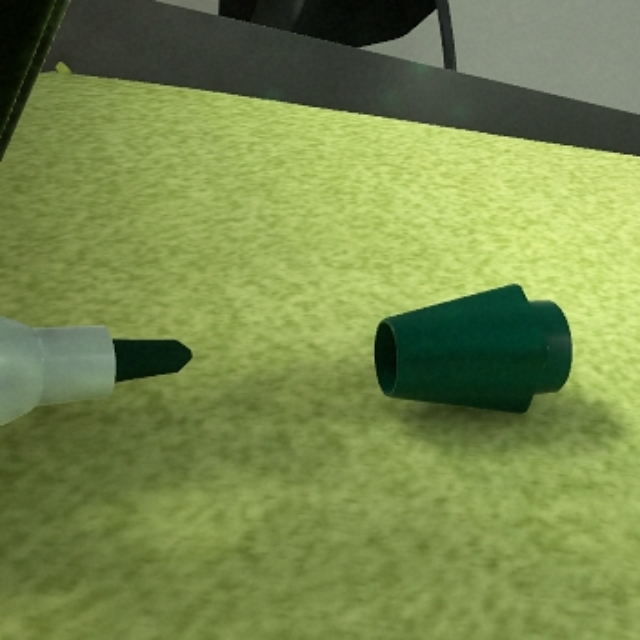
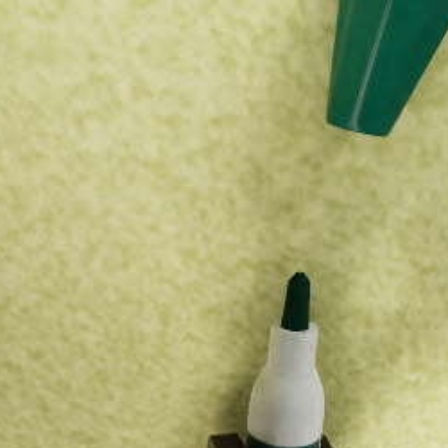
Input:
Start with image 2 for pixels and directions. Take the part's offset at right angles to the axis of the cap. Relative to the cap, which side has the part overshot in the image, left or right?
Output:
Left
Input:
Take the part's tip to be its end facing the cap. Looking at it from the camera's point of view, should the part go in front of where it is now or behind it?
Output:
behind
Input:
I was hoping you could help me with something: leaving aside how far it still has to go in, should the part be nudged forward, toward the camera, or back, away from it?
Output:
back
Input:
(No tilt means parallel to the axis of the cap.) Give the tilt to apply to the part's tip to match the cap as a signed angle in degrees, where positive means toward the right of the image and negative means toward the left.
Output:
+11°
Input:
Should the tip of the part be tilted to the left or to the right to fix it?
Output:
The tip should be tilted to the right.
